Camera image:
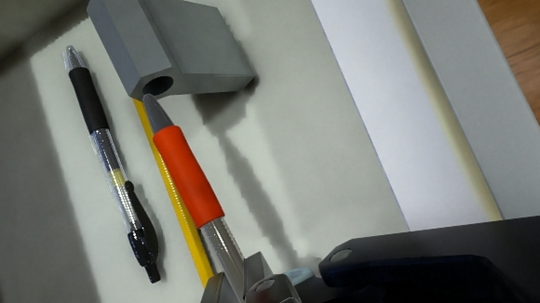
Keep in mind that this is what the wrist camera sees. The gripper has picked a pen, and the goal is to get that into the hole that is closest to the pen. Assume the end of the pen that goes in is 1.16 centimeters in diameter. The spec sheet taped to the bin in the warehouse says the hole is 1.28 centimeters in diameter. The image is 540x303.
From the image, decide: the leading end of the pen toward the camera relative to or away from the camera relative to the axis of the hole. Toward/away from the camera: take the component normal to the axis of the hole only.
away
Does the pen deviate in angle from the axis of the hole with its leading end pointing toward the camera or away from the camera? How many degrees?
away, 1.4°
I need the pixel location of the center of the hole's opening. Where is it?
[158, 86]
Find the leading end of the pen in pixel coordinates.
[147, 96]
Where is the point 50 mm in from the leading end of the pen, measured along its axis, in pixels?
[204, 209]
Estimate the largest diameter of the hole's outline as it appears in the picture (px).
33 px
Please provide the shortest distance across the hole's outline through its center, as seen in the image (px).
17 px
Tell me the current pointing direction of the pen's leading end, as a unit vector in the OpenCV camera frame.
[-0.47, -0.86, 0.19]
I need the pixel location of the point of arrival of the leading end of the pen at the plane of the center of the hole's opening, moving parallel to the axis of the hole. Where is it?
[146, 94]
